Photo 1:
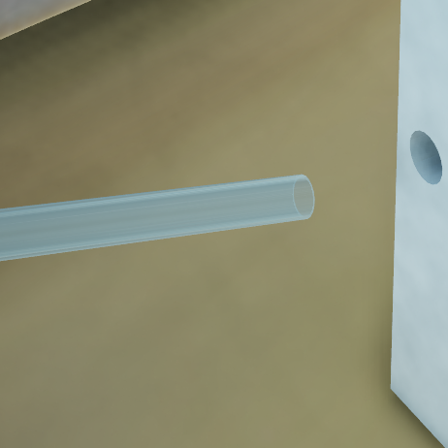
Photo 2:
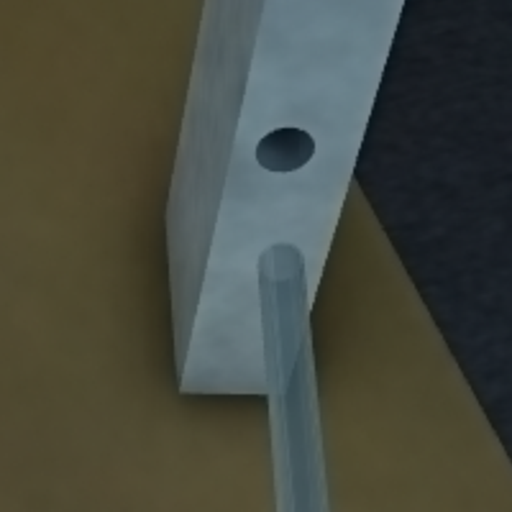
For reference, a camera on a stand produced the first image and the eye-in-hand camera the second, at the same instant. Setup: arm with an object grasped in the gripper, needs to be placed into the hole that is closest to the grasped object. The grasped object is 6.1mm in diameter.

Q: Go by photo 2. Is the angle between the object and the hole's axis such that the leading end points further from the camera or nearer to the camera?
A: further
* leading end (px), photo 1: [303, 196]
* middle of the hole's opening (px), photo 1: [425, 157]
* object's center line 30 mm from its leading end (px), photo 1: [87, 223]
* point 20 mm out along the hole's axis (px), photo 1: [302, 204]
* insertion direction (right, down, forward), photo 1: [0.78, -0.31, 0.55]
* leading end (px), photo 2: [280, 262]
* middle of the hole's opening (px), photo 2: [285, 150]
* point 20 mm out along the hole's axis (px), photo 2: [296, 267]
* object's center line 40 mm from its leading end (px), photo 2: [298, 465]
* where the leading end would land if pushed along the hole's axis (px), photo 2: [270, 152]
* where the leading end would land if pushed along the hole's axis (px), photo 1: [417, 153]
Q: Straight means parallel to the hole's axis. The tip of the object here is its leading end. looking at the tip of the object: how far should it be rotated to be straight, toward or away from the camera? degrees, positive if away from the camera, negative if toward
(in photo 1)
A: -6°
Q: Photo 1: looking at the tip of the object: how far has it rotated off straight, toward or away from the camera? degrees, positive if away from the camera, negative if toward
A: +6°
